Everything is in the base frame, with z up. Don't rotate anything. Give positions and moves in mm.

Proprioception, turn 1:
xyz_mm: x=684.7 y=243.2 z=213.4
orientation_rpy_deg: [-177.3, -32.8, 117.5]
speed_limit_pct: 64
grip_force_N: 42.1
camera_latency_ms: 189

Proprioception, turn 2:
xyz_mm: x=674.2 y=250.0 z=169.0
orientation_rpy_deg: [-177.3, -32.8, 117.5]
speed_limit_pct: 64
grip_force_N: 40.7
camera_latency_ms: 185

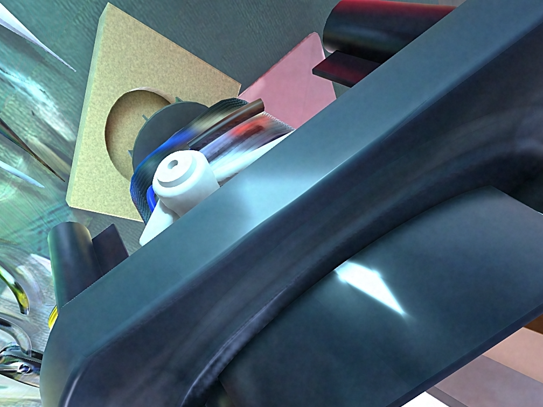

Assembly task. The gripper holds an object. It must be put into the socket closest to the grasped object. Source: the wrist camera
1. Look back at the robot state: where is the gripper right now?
x=674.2 y=250.0 z=169.0
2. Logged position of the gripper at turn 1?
x=684.7 y=243.2 z=213.4
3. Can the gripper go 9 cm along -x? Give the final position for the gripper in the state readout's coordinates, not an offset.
x=584.2 y=250.0 z=169.0
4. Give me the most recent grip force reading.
40.7 N
